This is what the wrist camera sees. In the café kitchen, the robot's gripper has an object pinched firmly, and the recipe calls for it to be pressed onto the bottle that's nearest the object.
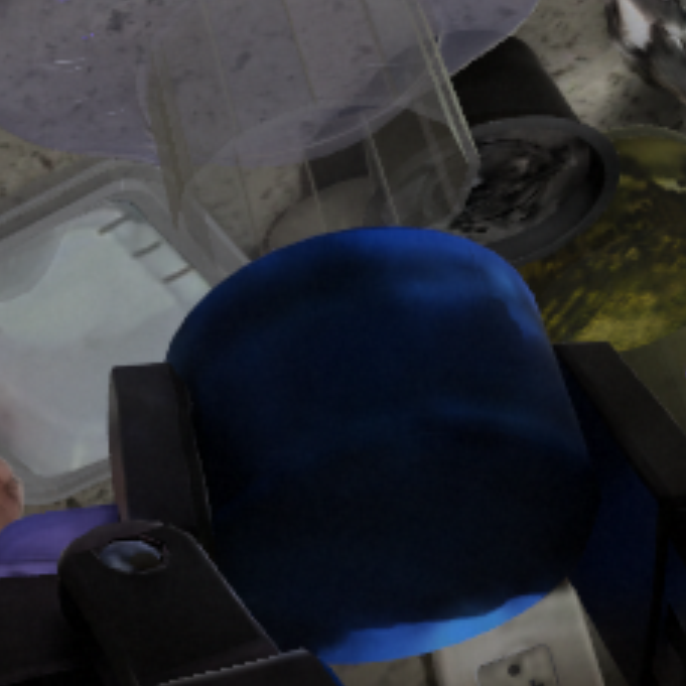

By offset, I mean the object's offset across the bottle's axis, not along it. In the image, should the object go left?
No
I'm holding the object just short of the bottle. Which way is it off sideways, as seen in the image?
Left.
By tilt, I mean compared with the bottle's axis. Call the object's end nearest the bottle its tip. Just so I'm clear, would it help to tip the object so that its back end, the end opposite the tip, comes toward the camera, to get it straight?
No
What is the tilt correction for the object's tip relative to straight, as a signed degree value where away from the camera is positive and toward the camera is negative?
-8.9°
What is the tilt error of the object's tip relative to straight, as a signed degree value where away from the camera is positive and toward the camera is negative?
+8.9°
